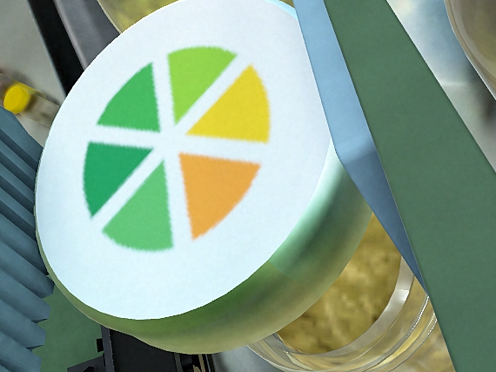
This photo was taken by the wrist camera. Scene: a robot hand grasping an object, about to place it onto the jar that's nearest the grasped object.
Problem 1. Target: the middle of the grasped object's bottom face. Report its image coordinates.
(214, 174)
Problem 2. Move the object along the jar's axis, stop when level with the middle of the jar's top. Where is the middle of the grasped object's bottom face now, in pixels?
(320, 223)
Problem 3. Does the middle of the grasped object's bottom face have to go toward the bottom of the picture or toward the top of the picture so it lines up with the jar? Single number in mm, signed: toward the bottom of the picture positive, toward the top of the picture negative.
5.9
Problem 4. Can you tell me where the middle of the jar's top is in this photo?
(304, 249)
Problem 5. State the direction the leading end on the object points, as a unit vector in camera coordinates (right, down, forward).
[0.50, 0.43, 0.75]
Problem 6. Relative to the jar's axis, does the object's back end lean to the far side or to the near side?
near side
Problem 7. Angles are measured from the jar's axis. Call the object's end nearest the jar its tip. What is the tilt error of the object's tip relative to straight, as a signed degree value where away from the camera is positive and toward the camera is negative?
+2°
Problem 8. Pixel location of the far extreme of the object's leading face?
(106, 131)
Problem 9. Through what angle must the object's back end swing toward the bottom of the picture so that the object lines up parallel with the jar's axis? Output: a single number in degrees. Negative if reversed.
7
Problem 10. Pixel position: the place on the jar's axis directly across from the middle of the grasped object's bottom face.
(194, 208)
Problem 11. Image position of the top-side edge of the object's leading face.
(287, 30)
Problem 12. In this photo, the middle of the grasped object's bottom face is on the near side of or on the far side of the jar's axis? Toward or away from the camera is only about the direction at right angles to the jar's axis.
near side
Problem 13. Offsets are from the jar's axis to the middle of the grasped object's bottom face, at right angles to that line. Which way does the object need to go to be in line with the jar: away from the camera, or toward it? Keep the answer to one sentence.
It needs to go away from the camera.
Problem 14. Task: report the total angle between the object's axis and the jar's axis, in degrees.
7
